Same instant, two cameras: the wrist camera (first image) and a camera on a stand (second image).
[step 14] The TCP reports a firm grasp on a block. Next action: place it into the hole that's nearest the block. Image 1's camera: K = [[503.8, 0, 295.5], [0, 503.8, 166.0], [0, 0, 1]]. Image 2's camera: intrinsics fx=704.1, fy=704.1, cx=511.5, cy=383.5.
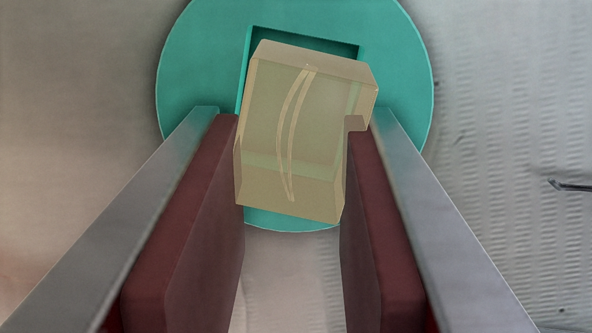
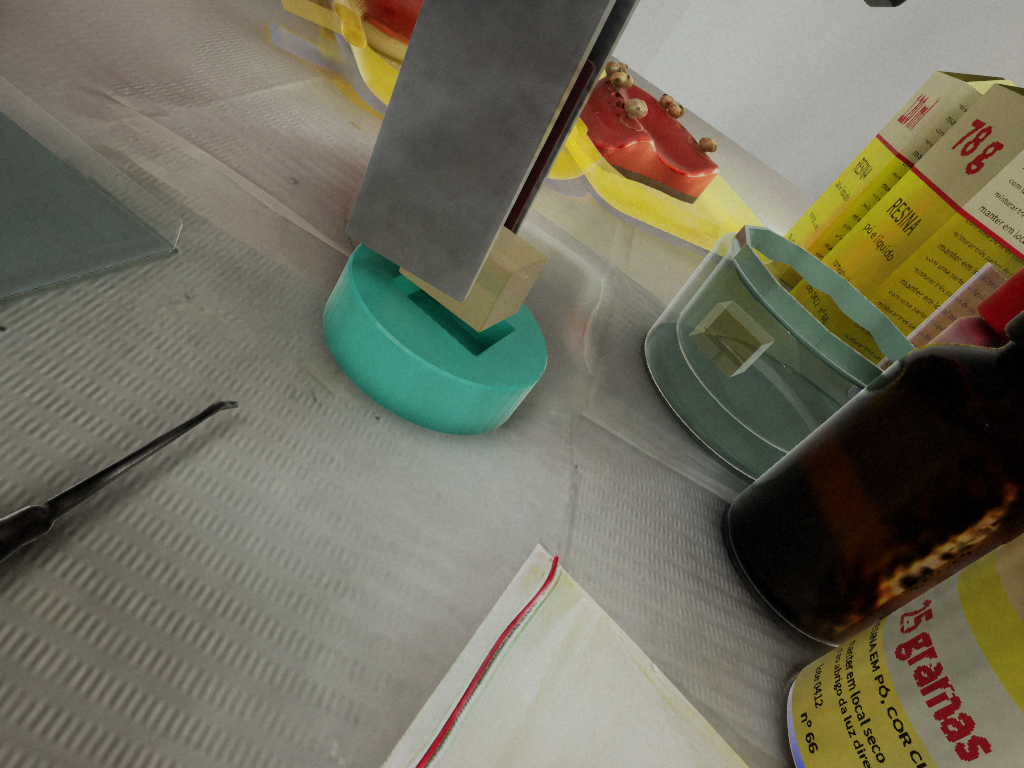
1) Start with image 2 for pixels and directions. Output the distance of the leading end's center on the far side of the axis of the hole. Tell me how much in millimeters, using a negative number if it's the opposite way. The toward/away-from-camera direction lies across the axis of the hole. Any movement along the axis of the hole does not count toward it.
-1.0

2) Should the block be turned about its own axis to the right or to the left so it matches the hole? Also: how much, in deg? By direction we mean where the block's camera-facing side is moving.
2° right

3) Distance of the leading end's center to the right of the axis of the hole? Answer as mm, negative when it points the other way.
-0.7

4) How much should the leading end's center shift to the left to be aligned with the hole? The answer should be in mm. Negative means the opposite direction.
-0.7

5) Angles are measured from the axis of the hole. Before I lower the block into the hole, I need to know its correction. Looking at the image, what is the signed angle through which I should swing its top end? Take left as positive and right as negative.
-6°

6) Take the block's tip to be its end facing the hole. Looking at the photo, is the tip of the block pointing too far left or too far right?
It's pointing too far right.
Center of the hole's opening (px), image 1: (293, 106)
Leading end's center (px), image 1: (299, 114)
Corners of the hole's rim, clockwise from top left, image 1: (247, 24), (365, 46), (335, 181), (227, 162)
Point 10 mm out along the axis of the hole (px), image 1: (292, 120)
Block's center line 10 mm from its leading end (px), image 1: (298, 137)
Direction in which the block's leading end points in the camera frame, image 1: [0.03, -0.40, 0.91]
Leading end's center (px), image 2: (459, 293)
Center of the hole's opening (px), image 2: (455, 306)
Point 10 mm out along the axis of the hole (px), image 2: (479, 268)
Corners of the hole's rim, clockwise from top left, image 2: (388, 280), (437, 261), (516, 329), (475, 356)
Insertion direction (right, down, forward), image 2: [-0.52, 0.67, 0.53]
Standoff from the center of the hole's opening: 3.6 mm
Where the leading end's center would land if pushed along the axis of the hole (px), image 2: (451, 306)
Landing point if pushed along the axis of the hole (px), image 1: (300, 110)
